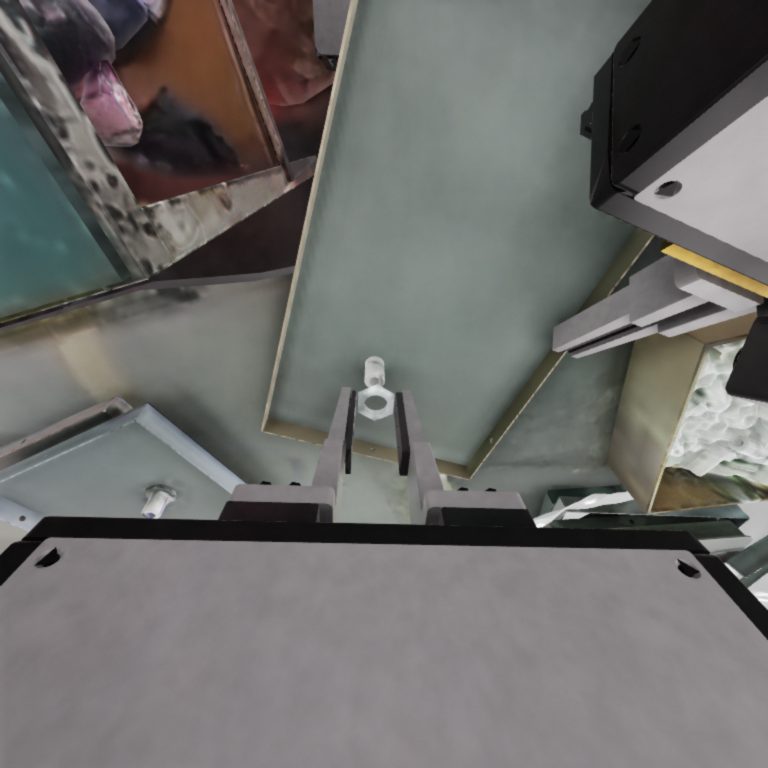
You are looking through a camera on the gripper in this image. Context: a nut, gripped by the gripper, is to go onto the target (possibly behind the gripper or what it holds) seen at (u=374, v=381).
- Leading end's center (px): (375, 400)
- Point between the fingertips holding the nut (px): (375, 401)
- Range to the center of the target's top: 19.1 cm
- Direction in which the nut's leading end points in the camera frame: [-0.01, -0.53, 0.85]
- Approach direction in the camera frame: [-0.02, -0.57, 0.82]
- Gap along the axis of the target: 20 mm
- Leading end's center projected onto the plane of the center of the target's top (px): (375, 377)
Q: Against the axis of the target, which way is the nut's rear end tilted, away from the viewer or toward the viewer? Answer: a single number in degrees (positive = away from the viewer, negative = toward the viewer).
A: -3
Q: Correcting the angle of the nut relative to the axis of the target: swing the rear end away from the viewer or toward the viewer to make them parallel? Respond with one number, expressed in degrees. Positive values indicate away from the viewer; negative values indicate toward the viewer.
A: 3
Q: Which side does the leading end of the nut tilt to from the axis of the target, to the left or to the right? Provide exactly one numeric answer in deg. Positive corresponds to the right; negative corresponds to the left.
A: 1
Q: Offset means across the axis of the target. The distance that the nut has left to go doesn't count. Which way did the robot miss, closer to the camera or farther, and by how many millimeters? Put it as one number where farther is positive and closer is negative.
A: -3 mm
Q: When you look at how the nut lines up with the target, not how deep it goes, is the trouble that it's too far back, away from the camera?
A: No
